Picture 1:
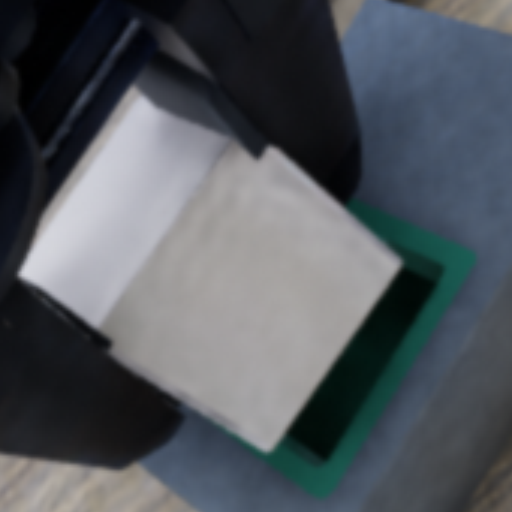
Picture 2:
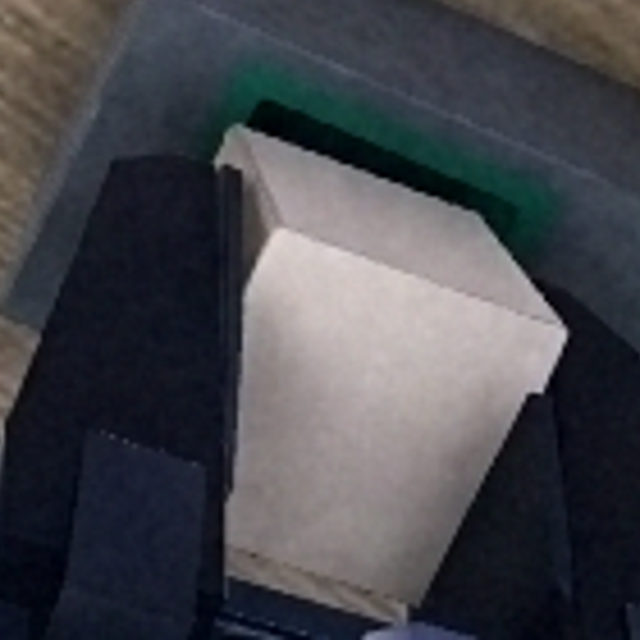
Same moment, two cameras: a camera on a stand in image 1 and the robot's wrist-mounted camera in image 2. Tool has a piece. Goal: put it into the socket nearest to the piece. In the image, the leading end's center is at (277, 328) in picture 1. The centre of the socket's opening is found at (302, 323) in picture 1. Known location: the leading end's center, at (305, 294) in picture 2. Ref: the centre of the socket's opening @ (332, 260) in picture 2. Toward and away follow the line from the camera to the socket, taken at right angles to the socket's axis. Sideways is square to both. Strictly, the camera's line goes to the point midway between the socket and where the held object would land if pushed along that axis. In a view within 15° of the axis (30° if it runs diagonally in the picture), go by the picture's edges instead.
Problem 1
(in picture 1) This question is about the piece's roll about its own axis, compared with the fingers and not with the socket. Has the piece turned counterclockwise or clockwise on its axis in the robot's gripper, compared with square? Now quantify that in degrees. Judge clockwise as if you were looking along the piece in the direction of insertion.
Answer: 1° clockwise
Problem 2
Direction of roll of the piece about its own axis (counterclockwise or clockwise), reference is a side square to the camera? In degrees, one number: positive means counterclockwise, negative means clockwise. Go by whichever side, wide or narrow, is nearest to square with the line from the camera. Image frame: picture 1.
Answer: 6
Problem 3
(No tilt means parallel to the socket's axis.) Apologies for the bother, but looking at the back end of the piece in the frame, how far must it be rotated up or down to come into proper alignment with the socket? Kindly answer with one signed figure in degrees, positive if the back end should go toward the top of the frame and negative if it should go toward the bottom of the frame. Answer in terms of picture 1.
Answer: -5°
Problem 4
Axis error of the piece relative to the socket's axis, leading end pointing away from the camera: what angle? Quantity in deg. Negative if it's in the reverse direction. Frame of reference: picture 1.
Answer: -18
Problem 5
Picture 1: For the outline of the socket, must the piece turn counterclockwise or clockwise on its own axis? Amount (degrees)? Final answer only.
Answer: 0°
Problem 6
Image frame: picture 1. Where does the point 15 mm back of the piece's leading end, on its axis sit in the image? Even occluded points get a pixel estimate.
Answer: (202, 269)
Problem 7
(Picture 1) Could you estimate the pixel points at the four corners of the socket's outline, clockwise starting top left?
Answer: (286, 191), (447, 267), (320, 472), (177, 372)
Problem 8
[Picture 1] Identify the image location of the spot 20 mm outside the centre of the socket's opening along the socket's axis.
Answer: (224, 273)
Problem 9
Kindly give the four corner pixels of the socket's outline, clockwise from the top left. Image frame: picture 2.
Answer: (258, 94), (525, 208), (400, 414), (143, 311)
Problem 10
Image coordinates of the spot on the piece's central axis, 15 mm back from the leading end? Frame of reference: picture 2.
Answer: (332, 354)
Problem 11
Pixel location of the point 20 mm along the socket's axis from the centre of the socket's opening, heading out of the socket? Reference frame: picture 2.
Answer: (326, 381)
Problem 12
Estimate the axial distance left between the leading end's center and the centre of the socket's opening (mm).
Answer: 6
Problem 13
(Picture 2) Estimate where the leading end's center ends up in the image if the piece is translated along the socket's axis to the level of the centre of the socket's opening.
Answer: (307, 260)
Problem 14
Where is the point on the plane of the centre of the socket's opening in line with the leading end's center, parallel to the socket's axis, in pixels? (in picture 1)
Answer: (299, 341)
